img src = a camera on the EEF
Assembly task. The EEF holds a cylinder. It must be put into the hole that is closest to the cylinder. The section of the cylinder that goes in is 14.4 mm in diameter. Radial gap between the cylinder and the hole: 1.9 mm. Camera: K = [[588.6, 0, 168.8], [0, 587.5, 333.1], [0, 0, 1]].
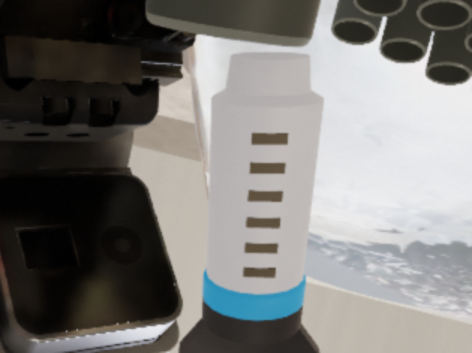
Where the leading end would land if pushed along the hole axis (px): [273, 39]

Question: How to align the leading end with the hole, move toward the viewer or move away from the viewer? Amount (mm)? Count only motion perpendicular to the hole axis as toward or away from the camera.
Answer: Unclear from this view: probably between 9.0 mm toward and 2.0 mm away. I'd look again from closer, or from another side.
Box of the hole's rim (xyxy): [154, 21, 299, 44]
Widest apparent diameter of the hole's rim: 147 px
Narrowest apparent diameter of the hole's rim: 9 px

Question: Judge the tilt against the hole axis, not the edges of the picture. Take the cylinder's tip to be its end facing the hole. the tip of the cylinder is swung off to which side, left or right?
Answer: left

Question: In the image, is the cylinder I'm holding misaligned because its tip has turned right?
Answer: No
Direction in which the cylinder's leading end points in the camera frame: [-0.01, -0.86, -0.51]
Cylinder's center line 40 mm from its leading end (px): [250, 329]
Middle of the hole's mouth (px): [227, 32]
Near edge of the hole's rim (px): [223, 37]
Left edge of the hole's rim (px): [154, 21]
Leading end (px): [270, 55]
